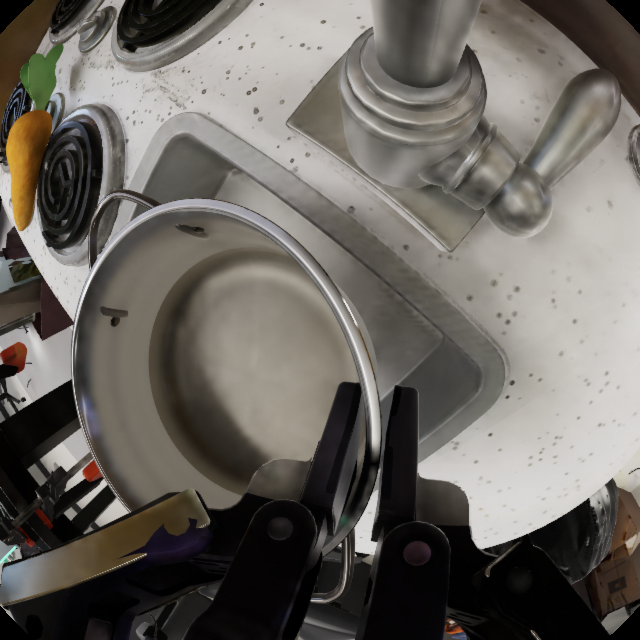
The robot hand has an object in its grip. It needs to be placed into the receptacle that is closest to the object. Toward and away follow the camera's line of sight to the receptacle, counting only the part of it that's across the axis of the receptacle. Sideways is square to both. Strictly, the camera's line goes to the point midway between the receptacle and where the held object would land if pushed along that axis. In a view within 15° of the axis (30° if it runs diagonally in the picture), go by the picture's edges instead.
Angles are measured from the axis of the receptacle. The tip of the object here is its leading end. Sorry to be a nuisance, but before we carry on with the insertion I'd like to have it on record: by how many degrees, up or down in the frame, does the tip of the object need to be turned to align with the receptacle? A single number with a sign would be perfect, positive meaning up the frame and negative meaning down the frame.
+14°

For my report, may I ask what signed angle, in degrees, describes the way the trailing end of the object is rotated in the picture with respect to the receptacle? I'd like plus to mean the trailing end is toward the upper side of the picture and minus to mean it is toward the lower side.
+14°

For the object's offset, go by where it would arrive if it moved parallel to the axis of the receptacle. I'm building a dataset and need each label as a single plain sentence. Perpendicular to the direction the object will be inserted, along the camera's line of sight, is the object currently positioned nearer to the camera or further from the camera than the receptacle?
It is positioned nearer to the camera.

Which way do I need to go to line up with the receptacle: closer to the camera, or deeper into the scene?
Deeper into the scene.

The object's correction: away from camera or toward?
Away from the camera.

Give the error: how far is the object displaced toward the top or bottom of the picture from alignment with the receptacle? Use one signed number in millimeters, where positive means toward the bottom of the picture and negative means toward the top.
+14.4 mm

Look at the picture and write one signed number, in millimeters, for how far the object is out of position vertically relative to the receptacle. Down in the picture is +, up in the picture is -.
+14.4 mm
